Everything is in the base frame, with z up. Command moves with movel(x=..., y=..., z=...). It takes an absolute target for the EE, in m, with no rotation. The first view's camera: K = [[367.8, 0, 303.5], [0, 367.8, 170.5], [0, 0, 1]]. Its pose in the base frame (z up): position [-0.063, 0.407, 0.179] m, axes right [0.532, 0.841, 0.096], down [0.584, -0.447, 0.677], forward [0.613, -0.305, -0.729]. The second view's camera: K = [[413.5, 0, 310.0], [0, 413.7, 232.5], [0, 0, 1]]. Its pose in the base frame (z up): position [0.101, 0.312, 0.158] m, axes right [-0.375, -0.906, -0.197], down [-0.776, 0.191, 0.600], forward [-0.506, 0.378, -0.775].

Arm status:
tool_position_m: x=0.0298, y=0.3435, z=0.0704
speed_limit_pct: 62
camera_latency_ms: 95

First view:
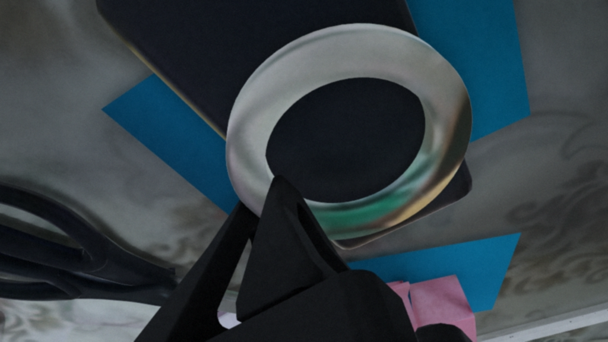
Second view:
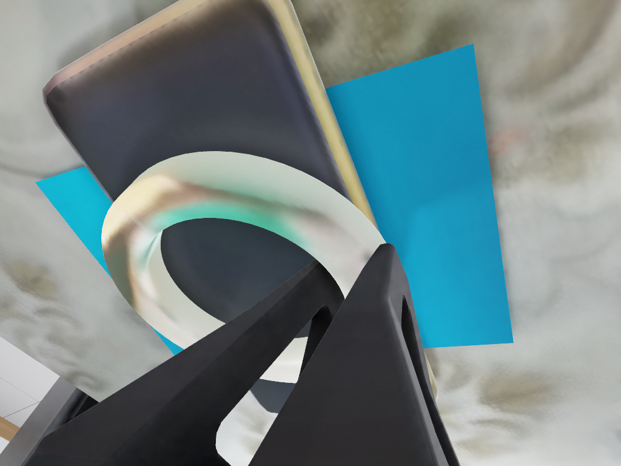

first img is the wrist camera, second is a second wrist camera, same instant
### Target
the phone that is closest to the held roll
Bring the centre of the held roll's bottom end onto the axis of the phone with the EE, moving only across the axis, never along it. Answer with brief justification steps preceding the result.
Now at x=0.0298, y=0.3435, z=0.0704
Move by x=-0.0066, y=0.0007, z=0.0000
x: 0.0298 - 0.0066 = 0.0232
y: 0.3435 + 0.0007 = 0.3442
z: 0.0704 + 0.0000 = 0.0704
So: movel(x=0.0232, y=0.3442, z=0.0704)
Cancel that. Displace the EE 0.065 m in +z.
movel(x=0.0298, y=0.3435, z=0.1354)
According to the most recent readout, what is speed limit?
62%
